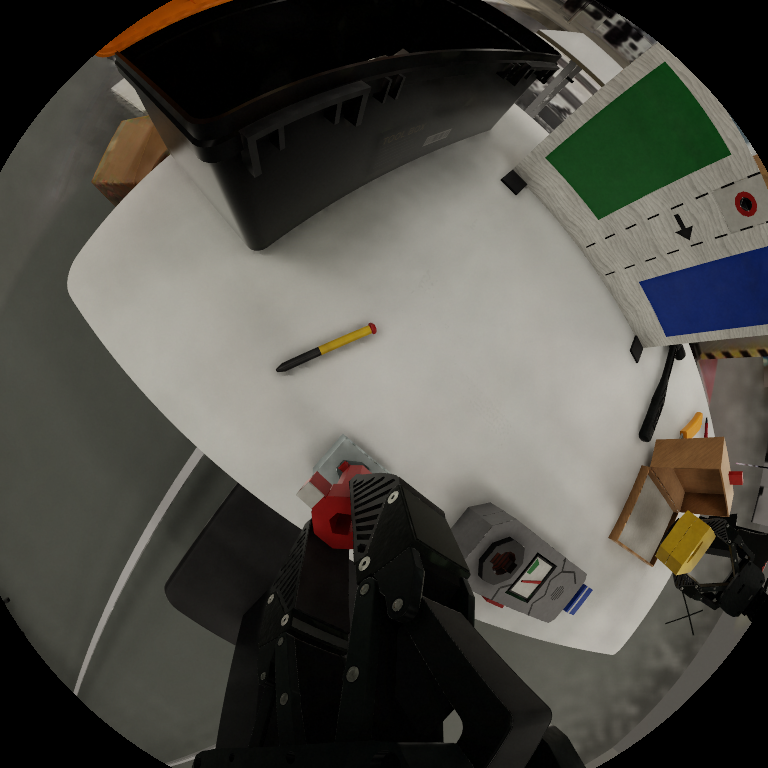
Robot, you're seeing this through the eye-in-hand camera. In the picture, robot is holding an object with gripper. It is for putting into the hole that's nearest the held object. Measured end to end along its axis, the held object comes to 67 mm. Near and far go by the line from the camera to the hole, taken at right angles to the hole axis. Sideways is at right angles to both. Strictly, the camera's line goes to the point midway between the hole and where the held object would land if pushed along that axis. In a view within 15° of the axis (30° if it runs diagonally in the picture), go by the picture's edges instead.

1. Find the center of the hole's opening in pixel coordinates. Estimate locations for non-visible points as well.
(356, 477)
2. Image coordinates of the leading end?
(357, 477)
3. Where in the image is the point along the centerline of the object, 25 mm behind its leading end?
(353, 491)
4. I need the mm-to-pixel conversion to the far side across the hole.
1.3
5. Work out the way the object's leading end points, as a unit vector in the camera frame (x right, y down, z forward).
[0.03, -0.05, 1.00]
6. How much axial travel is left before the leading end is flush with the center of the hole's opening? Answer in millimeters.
11 mm
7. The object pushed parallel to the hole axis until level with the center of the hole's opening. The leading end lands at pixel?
(355, 473)
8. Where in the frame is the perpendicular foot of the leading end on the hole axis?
(358, 482)
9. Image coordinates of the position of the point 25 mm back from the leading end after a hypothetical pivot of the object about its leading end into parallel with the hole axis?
(363, 489)
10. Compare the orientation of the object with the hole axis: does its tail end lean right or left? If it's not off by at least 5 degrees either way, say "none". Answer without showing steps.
left
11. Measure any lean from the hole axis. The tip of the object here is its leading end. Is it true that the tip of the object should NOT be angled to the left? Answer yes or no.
no
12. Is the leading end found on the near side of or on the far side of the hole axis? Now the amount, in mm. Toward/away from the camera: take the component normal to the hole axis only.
3 mm to the near side
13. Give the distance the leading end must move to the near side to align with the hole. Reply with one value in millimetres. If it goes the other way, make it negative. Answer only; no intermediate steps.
-3
